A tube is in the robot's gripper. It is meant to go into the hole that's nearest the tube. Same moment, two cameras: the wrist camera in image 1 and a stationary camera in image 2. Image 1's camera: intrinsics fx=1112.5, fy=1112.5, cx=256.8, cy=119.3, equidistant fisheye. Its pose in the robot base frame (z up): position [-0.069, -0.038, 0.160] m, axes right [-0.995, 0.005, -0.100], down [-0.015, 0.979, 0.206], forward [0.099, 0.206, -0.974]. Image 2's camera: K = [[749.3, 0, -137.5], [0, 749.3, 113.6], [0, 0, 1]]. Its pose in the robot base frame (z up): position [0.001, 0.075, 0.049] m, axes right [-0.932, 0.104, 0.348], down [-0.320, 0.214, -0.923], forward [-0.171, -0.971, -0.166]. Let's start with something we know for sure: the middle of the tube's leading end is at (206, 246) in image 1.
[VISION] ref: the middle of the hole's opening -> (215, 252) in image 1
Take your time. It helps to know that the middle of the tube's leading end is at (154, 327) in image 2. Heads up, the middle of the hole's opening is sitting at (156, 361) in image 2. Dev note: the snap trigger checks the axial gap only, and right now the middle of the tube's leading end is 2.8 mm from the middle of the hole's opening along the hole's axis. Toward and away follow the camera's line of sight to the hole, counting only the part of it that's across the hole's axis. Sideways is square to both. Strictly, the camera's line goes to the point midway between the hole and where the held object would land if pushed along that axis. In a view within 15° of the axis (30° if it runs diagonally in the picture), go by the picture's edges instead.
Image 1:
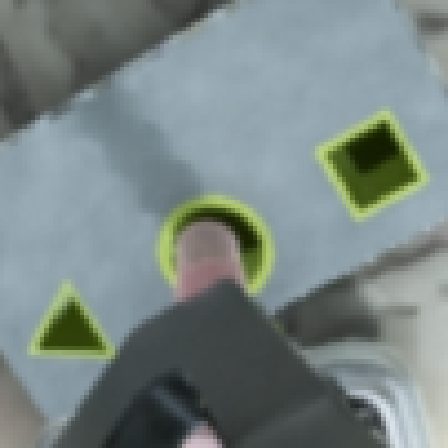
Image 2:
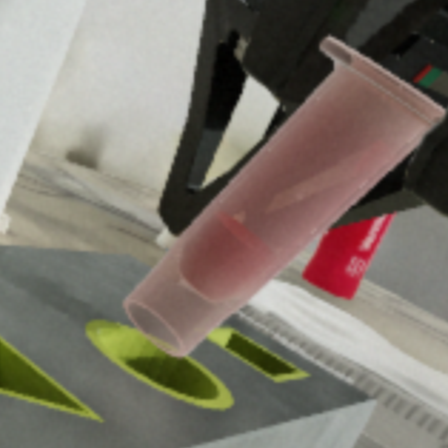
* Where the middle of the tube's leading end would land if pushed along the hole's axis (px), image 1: (209, 239)
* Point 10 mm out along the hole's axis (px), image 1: (204, 278)

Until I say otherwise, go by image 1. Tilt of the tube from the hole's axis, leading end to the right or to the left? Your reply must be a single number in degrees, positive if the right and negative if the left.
-15.4
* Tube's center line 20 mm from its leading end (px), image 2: (294, 186)
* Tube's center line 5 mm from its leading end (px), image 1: (208, 267)
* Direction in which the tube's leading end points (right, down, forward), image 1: [-0.09, -0.43, 0.90]

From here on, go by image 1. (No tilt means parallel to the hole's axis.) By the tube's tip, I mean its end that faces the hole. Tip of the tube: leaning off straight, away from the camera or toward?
Toward

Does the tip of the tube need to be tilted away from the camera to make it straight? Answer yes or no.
yes
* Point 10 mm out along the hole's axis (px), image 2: (197, 275)
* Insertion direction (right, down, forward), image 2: [-0.35, 0.92, 0.17]
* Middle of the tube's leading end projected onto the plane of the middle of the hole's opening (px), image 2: (143, 350)

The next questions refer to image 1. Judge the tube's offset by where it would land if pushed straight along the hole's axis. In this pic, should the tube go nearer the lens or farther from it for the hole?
Farther
